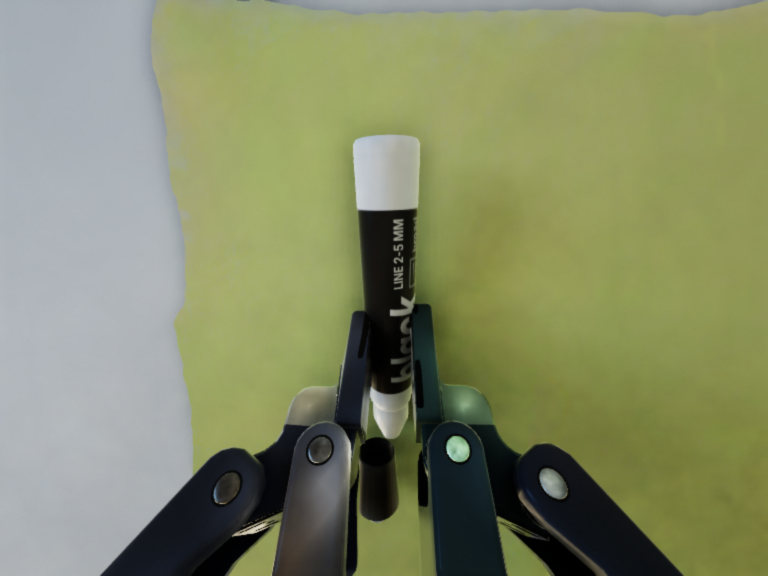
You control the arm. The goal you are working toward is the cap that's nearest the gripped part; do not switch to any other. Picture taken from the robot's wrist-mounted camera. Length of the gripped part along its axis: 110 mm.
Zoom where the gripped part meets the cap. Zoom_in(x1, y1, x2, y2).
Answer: zoom_in(300, 340, 470, 510)
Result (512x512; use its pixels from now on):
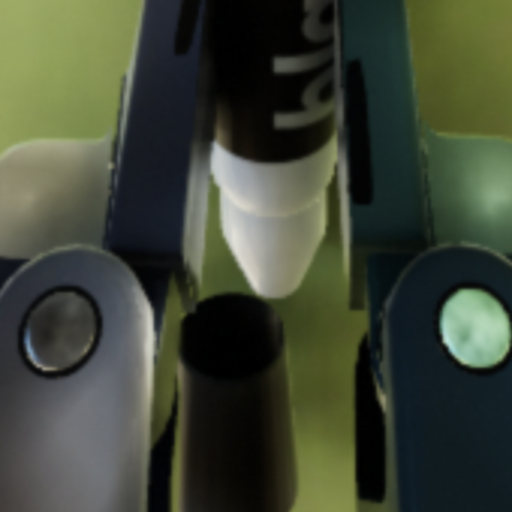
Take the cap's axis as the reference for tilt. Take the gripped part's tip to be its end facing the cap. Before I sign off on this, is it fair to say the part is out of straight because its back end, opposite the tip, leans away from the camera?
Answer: No
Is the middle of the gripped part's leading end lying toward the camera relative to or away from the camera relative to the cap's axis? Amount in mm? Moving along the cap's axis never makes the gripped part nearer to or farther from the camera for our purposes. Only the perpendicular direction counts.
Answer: Away, 5.4 mm
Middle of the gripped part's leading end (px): [274, 272]
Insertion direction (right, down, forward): [0.01, 0.98, 0.18]
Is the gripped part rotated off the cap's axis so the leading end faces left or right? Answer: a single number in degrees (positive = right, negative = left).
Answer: 0.8
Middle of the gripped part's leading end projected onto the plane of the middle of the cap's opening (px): [274, 304]
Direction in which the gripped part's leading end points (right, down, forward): [0.02, 0.93, 0.36]
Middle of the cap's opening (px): [230, 335]
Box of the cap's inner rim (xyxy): [177, 294, 283, 381]
